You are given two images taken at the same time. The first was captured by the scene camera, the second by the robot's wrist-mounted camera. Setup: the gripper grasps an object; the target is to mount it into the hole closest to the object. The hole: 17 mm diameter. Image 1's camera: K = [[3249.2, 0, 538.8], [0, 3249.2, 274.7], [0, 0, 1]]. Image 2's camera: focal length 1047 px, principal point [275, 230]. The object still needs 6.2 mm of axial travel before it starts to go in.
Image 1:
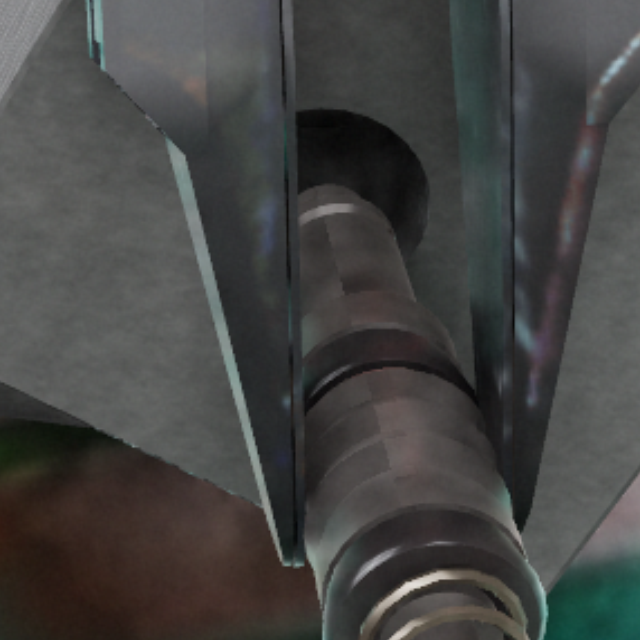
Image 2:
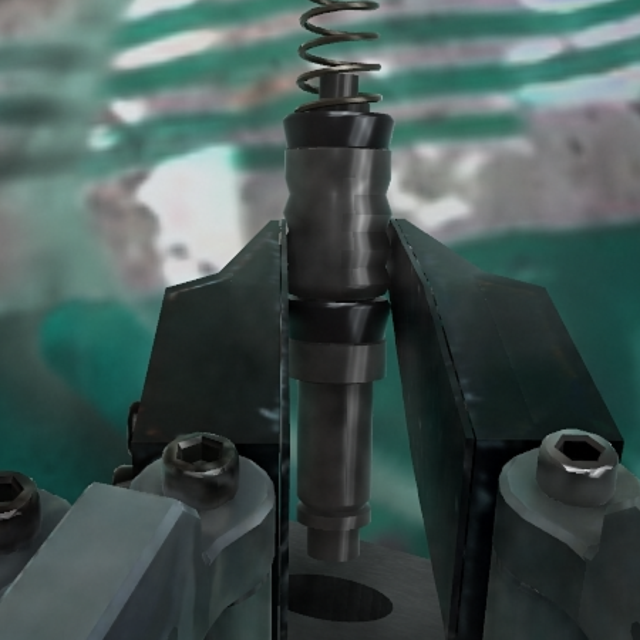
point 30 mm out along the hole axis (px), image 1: [327, 406]
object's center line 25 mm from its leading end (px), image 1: [370, 384]
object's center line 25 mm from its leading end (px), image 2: [335, 358]
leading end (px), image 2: [333, 552]
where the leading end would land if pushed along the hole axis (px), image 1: [325, 184]
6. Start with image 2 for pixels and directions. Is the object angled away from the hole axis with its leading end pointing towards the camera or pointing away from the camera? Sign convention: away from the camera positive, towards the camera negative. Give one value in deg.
2
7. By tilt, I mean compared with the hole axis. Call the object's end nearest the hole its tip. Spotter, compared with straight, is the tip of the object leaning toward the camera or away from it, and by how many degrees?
Away from the camera, 2°
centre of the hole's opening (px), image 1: [323, 203]
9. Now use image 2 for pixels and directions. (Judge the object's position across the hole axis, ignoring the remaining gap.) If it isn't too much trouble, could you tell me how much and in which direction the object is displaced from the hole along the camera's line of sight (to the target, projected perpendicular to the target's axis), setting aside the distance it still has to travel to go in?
1.7 mm toward the camera
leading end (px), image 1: [326, 223]
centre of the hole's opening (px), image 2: [327, 596]
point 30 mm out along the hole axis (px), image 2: [356, 367]
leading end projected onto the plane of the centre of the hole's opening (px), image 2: [327, 601]
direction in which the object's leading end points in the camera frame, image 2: [-0.01, 1.00, 0.03]
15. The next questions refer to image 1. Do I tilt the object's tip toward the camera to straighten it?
Yes.
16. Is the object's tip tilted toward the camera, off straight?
No.
